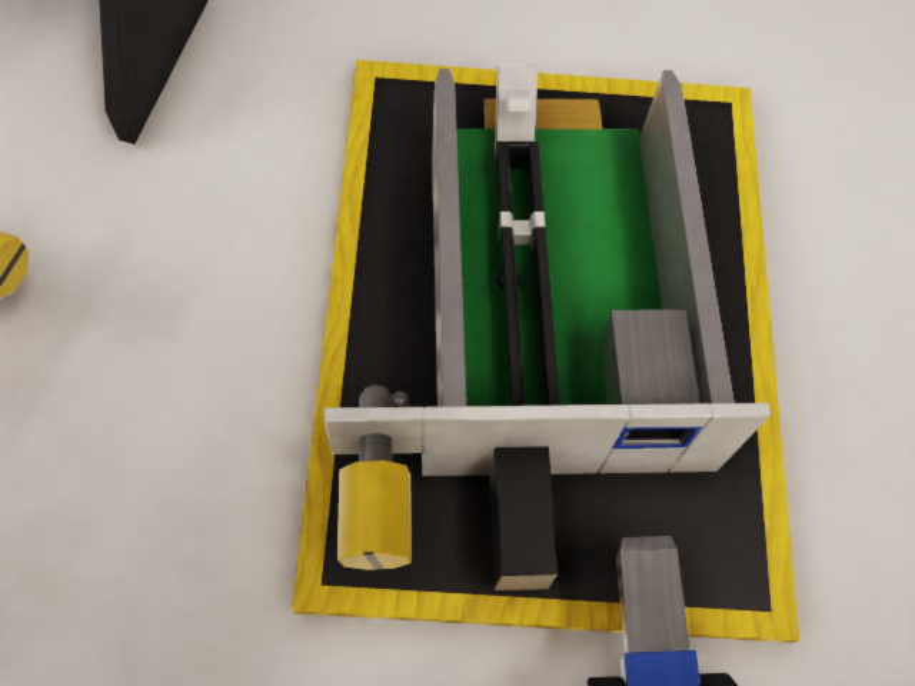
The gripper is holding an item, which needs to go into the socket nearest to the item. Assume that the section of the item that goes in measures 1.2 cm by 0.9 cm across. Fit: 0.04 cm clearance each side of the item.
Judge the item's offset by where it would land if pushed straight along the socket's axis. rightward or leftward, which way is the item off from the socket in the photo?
leftward
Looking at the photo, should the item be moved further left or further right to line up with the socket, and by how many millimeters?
Further right, 5.1 mm
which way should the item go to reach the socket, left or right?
right
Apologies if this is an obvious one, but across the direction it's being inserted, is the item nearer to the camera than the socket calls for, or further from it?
further
